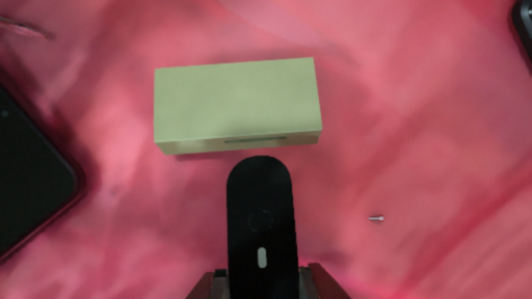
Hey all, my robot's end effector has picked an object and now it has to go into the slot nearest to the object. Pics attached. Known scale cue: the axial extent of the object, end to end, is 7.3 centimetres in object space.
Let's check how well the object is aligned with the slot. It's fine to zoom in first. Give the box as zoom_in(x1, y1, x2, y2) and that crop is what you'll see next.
zoom_in(120, 59, 360, 299)
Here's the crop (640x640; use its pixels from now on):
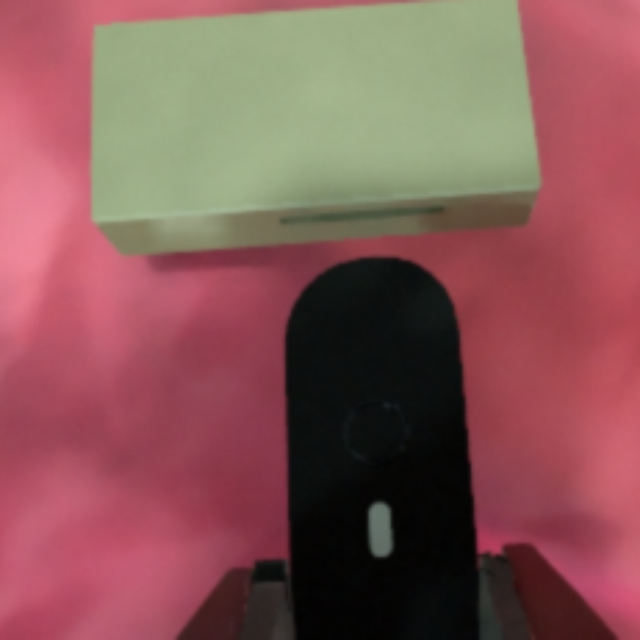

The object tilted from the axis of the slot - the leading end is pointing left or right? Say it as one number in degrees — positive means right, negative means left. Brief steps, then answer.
Leading end at (367, 259)
30 mm back along its center line: (383, 567)
If it were straight, that would be at (389, 567)
The difference has a component of 6.3 px left
At about 10.89 px/mm, that's 6.3 / 10.89 = 0.6 mm
Its rear end leans asin(0.6 / 30) = 1° that way, so its leading end points right
Answer: 1

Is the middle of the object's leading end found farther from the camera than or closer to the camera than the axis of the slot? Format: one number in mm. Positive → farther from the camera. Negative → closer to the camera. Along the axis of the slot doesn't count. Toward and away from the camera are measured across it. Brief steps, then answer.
Leading end at (367, 259), slot at (362, 215)
Gap along the axis ≈ 9.1 mm
Pushed straight in, it lands at (361, 176)
Its miss has a component of 38.4 px closer to the camera
Scale that way ≈ 3.33 px/mm
Offset = 38.4 / 3.33 = 11.5 mm
Answer: -11.5

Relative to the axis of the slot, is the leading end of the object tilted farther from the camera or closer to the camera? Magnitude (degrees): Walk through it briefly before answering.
If it were straight, the object would be seen about 72° from end-on
It's seen about 70° from end-on
Its rear end leans 72 - 70 = 2° closer to the camera, so its leading end points farther from the camera
Answer: farther, 2°

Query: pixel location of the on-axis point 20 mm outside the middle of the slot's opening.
(374, 387)
